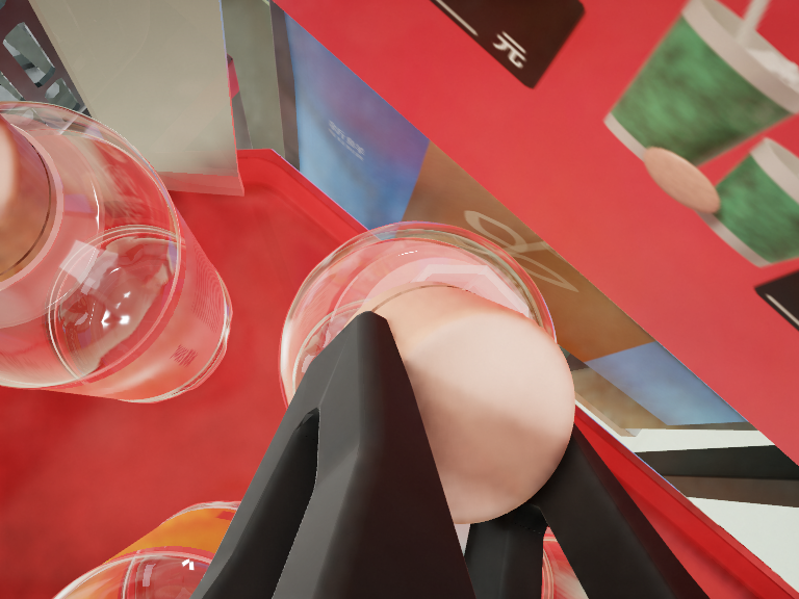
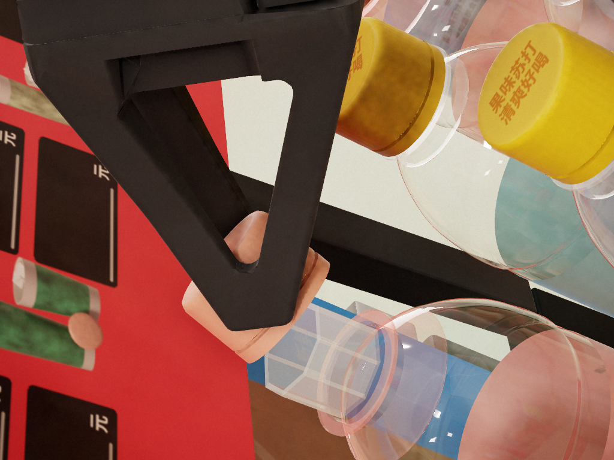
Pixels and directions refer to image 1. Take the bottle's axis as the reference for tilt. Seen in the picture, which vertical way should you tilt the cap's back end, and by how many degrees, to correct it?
Up, 17°

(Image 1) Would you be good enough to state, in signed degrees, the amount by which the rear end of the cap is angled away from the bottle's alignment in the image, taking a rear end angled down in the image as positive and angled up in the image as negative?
+17°

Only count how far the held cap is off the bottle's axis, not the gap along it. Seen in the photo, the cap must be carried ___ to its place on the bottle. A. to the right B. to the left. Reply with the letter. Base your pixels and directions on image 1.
A

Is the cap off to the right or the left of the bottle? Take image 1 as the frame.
It's off to the left.

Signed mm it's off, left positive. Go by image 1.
6.8 mm

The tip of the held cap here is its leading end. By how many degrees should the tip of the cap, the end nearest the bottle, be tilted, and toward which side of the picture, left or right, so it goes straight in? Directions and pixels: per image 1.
16° to the right

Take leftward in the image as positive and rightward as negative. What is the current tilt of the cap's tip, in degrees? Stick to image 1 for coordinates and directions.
16°

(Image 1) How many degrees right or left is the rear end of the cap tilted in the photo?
16° right.

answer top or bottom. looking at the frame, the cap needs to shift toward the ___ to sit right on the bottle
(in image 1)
top

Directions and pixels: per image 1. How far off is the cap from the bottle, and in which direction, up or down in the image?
7.4 mm down

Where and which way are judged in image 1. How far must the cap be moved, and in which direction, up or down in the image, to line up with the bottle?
7.4 mm up
